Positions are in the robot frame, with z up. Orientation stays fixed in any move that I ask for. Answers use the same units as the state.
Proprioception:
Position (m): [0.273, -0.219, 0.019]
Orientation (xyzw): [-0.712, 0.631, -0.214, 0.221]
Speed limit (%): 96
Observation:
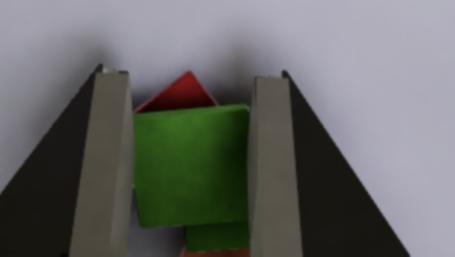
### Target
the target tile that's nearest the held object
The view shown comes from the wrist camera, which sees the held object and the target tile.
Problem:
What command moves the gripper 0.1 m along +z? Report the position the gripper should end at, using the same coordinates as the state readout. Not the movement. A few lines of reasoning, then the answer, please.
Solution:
Now at [0.273, -0.219, 0.019]
Move by [0.000, 0.000, 0.100]
x: 0.273 + 0.000 = 0.273
y: -0.219 + 0.000 = -0.219
z: 0.019 + 0.100 = 0.119
Answer: [0.273, -0.219, 0.119]

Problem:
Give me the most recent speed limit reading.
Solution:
96%

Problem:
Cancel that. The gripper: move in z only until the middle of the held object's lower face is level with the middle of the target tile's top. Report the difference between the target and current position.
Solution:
[0.000, 0.000, -0.003]
